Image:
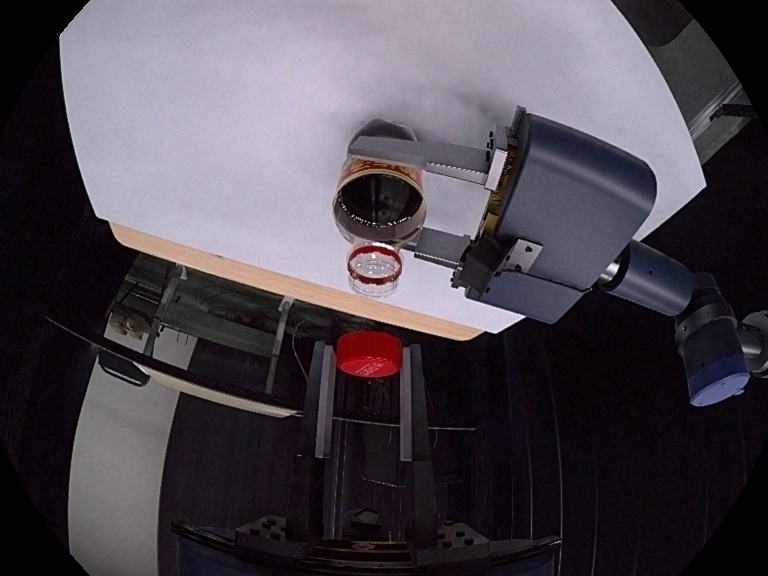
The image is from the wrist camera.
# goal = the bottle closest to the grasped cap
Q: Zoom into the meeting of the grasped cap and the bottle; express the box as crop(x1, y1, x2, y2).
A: crop(280, 240, 430, 390)
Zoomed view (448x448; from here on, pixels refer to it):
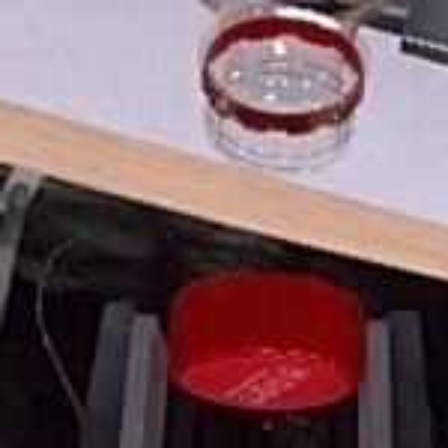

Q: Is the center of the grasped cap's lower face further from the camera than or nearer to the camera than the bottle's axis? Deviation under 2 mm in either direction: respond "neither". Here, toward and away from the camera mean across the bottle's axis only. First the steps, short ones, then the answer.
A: Leading end at x=268, y=309, bottle at x=278, y=139
Gap along the axis ≈ 32.3 mm
Pushed straight on, it lands at x=279, y=138
Its miss has a component of 1.6 px nearer to the camera
Scale that way ≈ 3.18 px/mm
Offset = 1.6 / 3.18 = 0.5 mm
=> neither
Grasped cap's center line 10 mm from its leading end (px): x=265, y=370
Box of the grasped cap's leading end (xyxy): [173, 269, 363, 342]
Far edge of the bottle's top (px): x=276, y=177
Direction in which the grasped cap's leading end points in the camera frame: [0.02, -0.83, 0.56]
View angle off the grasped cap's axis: 67°
